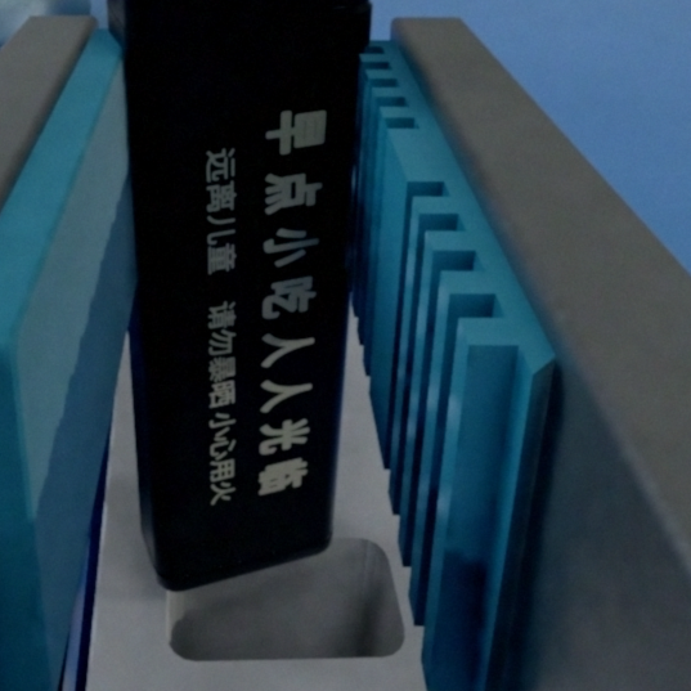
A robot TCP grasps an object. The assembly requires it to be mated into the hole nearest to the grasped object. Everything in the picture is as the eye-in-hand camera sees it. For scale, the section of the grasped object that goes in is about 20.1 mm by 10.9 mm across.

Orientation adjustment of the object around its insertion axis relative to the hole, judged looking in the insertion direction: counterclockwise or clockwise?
clockwise

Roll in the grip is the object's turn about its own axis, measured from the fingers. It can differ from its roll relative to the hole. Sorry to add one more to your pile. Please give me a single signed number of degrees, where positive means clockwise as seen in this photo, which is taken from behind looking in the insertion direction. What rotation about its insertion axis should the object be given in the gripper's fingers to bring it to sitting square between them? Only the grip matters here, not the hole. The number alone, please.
19

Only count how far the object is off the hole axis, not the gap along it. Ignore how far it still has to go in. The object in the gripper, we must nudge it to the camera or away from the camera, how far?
To the camera, 5.4 mm.

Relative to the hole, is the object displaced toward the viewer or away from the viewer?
Away from the viewer

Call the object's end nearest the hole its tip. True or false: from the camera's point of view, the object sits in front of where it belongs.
False

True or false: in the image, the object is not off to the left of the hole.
False

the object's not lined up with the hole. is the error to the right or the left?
to the left

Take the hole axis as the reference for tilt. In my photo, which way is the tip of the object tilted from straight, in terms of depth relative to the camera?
Away from the camera

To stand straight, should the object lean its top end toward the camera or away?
away

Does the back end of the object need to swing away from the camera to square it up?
Yes
